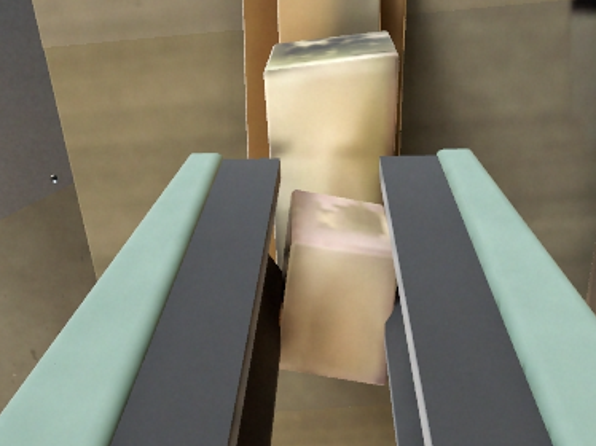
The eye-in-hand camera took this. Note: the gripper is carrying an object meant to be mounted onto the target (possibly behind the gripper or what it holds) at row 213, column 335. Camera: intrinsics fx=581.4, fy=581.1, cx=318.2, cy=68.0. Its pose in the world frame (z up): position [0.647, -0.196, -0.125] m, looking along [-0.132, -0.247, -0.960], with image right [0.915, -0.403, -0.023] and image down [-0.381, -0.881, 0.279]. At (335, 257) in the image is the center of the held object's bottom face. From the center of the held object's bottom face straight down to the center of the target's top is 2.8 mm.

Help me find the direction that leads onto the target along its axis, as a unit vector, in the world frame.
[0.00, 0.00, -1.00]

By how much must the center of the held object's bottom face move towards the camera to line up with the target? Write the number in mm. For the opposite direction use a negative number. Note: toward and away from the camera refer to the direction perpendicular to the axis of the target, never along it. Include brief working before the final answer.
Leading end at (335, 257), target at (335, 213)
Gap along the axis ≈ 2.8 mm
Pushed straight on, it lands at (335, 246)
Its miss has a component of 33.3 px farther from the camera
Scale that way ≈ 6.01 px/mm
Offset = 33.3 / 6.01 = 5.5 mm
So: 5.5

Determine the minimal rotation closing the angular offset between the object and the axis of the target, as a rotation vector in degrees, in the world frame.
[0, 0, 0]

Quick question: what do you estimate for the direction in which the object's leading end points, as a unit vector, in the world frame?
[0.00, 0.00, -1.00]

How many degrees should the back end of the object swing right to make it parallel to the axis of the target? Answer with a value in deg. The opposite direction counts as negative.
0

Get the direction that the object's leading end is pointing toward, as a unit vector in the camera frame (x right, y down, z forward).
[0.02, -0.28, 0.96]

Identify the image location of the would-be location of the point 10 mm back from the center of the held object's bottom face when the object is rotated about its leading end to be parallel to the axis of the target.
(335, 304)
